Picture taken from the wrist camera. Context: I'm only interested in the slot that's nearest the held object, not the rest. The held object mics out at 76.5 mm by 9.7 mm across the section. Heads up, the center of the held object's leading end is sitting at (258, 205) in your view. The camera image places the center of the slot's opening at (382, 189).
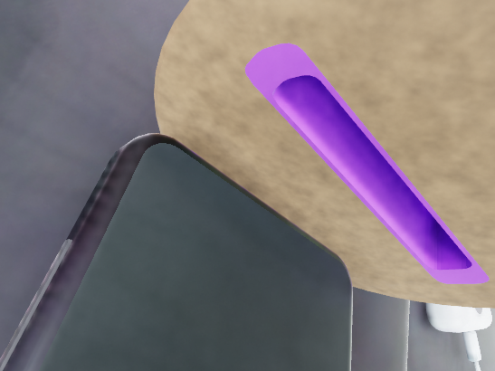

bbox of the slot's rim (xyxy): [278, 75, 468, 269]
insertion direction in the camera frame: [0.34, -0.71, 0.62]
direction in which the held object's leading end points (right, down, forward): [0.21, -0.76, 0.61]
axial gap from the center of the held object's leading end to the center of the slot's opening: 14 mm
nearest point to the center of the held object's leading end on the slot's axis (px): (376, 237)
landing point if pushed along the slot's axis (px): (274, 164)
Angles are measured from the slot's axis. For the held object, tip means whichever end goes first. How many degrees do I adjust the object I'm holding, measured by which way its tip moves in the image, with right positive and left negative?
7.7°
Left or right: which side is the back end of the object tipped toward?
Right
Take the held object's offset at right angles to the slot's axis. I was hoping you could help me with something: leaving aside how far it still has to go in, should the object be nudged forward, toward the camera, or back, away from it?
forward
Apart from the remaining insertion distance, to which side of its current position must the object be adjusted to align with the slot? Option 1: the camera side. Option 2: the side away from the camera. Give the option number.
1
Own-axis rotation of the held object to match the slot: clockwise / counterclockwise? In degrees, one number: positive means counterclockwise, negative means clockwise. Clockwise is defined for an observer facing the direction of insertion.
+0.4
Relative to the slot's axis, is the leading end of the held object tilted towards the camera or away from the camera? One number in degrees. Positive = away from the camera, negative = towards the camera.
-2.8
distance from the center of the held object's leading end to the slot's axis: 29 mm
